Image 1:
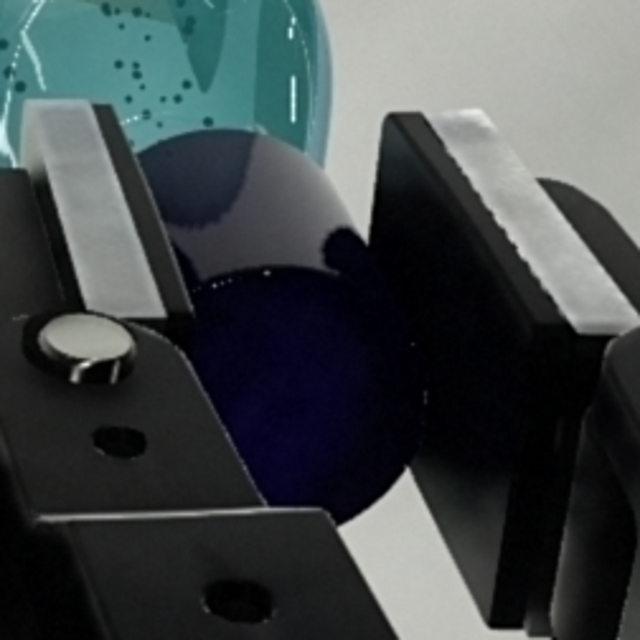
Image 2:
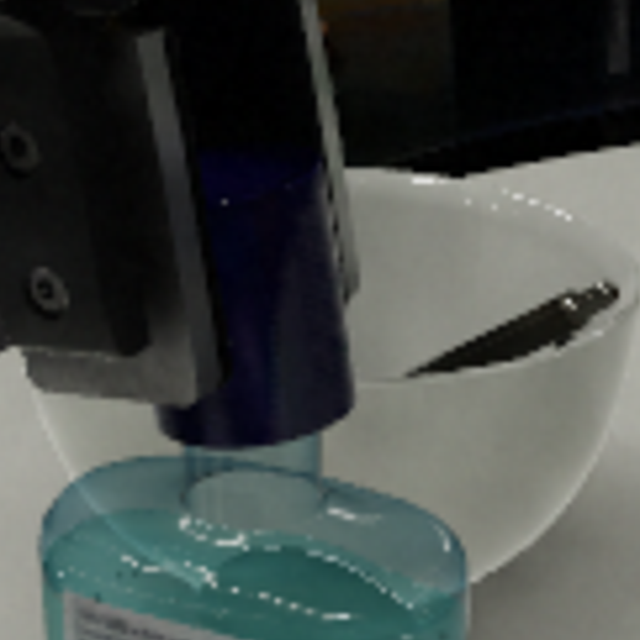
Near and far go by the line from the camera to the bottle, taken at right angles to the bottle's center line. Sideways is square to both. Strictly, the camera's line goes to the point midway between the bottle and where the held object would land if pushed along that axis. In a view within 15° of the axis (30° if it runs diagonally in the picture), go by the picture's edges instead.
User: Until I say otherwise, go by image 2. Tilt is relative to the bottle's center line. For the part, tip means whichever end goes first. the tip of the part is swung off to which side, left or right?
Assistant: right
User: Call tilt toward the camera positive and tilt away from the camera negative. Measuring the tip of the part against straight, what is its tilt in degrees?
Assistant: +2°
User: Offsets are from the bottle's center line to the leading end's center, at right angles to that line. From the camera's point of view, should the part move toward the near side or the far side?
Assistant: Toward the near side.
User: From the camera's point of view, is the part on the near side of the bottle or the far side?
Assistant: The far side.
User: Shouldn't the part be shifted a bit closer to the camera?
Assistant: Yes
